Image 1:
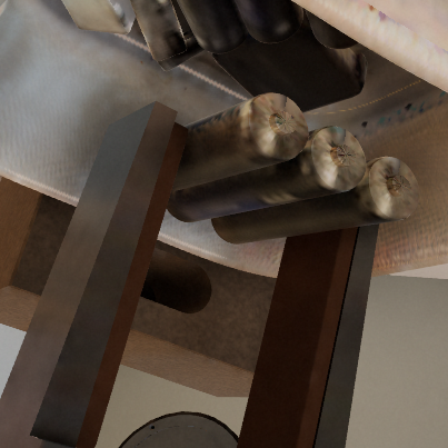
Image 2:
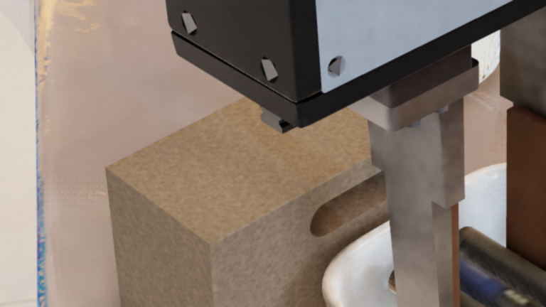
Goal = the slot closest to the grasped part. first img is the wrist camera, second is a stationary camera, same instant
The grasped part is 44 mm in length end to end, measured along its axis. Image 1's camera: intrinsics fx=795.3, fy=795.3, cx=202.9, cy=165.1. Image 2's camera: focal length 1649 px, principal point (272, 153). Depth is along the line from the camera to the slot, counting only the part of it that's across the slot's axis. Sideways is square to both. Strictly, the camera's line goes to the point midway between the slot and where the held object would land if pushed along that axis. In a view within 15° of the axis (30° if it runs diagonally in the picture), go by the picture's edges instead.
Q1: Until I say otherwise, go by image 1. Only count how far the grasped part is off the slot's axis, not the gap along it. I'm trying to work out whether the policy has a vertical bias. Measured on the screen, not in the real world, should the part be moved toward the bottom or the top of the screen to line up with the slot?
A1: Bottom

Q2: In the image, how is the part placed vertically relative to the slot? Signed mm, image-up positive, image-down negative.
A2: +10.3 mm

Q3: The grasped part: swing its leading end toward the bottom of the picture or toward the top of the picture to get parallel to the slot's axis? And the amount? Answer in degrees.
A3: down, 5°

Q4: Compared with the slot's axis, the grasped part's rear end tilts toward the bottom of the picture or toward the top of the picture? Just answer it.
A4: down

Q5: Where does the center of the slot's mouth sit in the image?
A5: (143, 269)

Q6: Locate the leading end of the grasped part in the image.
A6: (184, 197)

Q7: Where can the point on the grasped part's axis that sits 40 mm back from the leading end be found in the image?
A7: (325, 161)

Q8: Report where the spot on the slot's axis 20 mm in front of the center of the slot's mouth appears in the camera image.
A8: (190, 255)

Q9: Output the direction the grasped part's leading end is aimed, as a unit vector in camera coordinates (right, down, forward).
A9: [-0.51, 0.16, 0.84]

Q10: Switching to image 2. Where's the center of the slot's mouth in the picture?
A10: (356, 201)

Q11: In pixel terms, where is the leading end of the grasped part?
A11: (431, 257)

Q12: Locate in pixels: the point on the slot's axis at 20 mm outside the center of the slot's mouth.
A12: (408, 235)

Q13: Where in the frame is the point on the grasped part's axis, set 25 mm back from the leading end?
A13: (498, 300)

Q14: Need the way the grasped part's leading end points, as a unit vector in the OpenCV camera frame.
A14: [-0.62, -0.39, 0.68]

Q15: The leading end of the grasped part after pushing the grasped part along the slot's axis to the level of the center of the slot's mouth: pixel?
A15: (371, 218)

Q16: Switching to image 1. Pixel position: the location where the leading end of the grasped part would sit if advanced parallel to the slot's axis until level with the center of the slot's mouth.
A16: (131, 220)

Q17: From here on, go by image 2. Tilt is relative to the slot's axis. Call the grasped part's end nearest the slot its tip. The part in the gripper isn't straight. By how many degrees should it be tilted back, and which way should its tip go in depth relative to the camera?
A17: 5°, tip toward the camera

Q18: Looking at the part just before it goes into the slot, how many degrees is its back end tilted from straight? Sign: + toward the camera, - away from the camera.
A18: +5°
